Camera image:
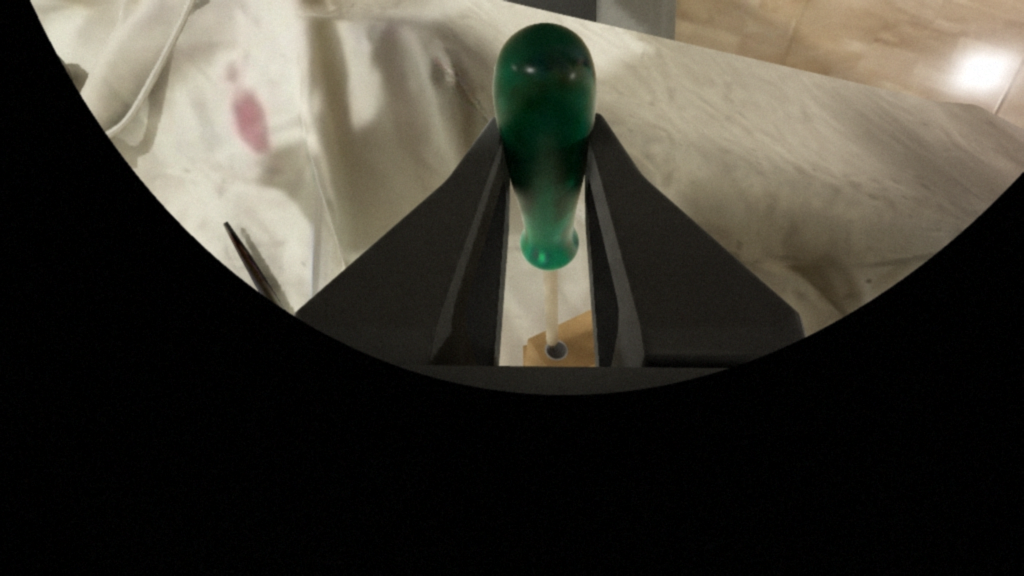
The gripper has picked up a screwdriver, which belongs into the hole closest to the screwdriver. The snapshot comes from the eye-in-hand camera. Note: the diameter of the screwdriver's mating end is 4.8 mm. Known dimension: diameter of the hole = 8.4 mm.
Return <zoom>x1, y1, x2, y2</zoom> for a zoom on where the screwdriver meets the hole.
<zoom>490, 280, 590, 380</zoom>
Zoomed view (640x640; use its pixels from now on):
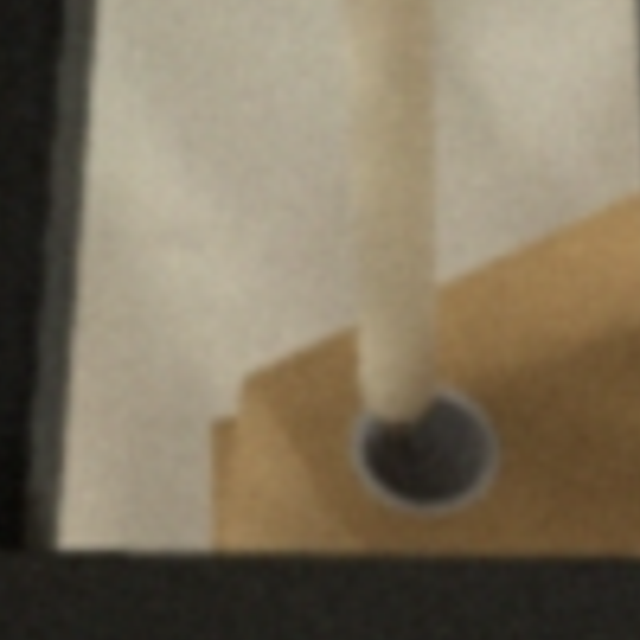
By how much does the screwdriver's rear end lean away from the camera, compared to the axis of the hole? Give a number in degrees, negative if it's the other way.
-11
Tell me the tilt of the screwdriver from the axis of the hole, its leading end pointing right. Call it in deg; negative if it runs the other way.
4
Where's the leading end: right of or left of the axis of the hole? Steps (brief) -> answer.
Leading end at (400, 427), hole at (425, 448)
Gap along the axis ≈ 2.0 mm
Pushed straight in, it lands at (397, 443)
Its miss has a component of 27.8 px left
Scale that way ≈ 15.29 px/mm
Offset = 27.8 / 15.29 = 1.8 mm
Answer: left
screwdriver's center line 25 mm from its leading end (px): (396, 270)
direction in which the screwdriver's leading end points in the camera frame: [0.07, 0.47, 0.88]
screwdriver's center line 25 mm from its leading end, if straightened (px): (438, 208)
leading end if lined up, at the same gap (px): (428, 432)
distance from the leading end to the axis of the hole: 1.8 mm
